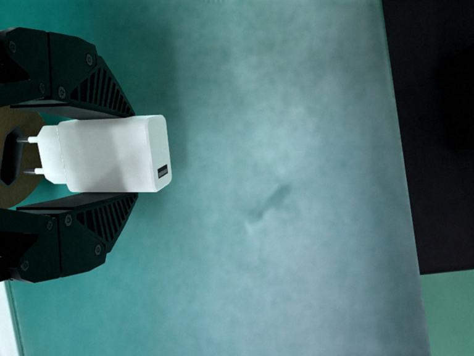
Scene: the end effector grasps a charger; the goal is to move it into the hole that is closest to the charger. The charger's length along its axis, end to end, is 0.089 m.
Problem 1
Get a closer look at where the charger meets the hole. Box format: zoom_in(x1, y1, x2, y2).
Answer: zoom_in(0, 40, 250, 290)
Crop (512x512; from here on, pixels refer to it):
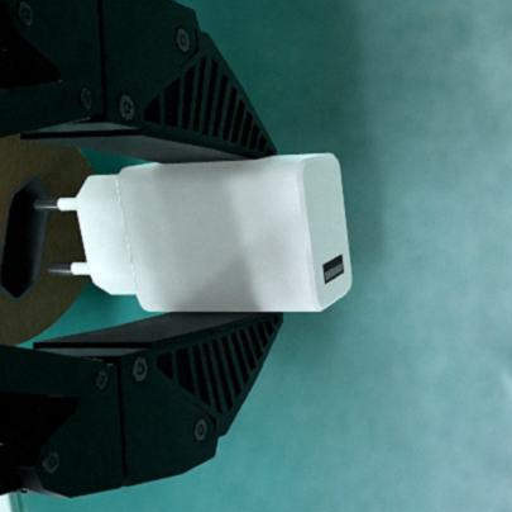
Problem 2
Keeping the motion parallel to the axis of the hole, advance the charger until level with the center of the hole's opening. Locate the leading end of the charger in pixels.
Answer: (26, 233)
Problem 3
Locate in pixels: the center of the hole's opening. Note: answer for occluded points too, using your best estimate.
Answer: (25, 239)
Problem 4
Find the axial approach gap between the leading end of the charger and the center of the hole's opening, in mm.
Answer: 5.4
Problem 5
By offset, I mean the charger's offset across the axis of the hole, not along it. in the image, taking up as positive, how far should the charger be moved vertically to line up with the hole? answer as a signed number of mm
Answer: -1.9 mm
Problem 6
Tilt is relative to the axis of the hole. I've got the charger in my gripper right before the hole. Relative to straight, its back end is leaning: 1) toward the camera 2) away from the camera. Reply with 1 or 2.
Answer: 1
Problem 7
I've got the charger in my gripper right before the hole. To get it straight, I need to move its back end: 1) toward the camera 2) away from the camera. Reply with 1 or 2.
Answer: 2
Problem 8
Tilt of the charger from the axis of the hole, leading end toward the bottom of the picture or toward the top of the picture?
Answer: down
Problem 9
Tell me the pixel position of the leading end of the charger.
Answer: (42, 237)
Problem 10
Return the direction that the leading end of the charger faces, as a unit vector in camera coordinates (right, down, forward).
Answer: [-0.98, 0.01, 0.22]
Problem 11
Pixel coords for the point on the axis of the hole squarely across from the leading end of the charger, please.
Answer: (41, 244)
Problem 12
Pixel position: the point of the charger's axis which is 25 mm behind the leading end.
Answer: (117, 235)
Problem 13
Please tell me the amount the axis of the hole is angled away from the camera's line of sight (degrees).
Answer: 49.6
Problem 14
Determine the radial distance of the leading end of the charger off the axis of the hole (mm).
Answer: 2.0
